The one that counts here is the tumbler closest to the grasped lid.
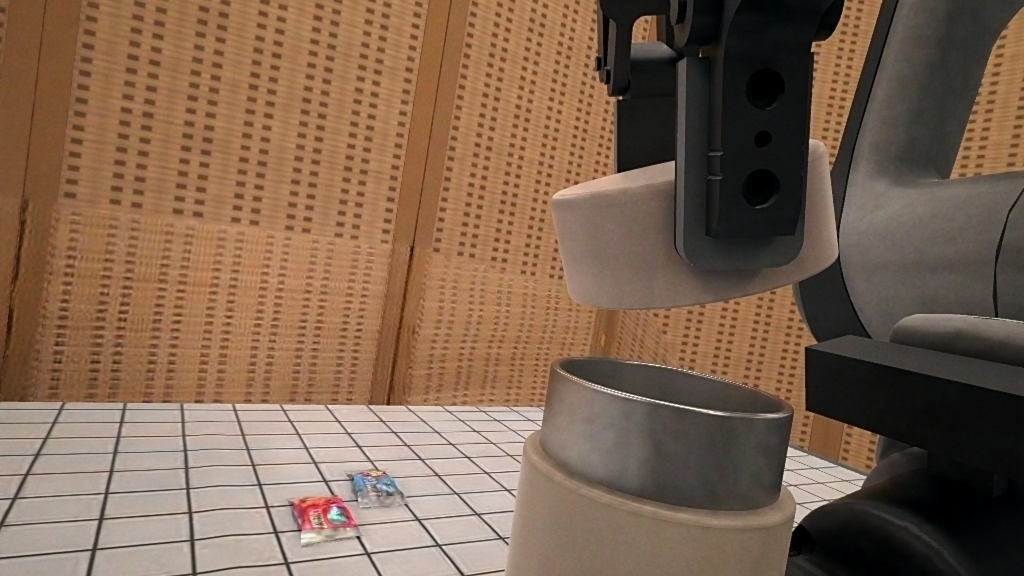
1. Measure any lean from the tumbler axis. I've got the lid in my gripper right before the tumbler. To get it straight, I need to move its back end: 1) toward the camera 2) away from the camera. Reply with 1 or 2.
2
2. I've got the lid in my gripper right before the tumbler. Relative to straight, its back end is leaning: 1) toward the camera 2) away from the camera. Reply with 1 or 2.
1
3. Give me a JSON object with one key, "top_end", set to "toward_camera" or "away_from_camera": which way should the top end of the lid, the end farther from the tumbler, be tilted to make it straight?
{"top_end": "away_from_camera"}
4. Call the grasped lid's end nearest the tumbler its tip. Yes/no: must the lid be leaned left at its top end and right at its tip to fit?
no
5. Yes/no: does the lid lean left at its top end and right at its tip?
yes
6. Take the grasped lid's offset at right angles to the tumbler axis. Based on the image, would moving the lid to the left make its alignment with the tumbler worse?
No
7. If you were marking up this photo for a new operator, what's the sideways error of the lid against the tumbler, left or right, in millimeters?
Right, 2 mm
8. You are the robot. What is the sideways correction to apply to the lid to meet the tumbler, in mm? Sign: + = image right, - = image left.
-2 mm
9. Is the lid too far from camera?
Yes
